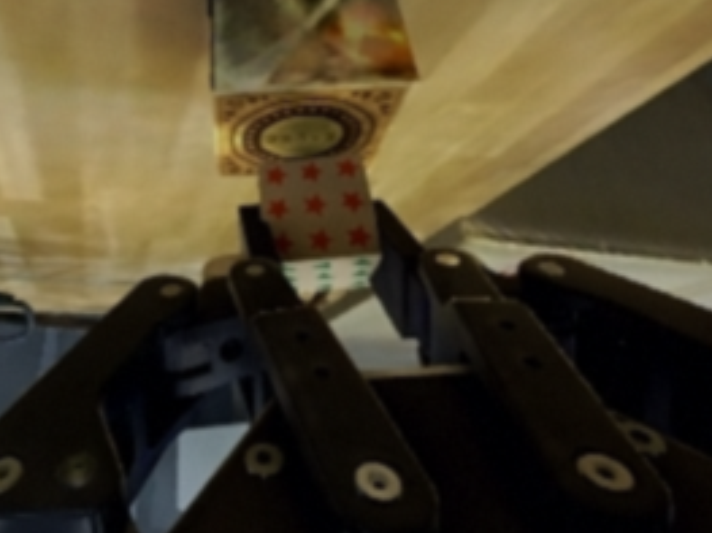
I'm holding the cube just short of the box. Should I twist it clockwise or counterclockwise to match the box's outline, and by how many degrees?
Clockwise, 7 degrees.
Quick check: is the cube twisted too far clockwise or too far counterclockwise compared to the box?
counterclockwise
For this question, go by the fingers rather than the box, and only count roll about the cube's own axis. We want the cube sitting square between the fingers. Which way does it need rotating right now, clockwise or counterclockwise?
It needs rotating clockwise, by 8°.
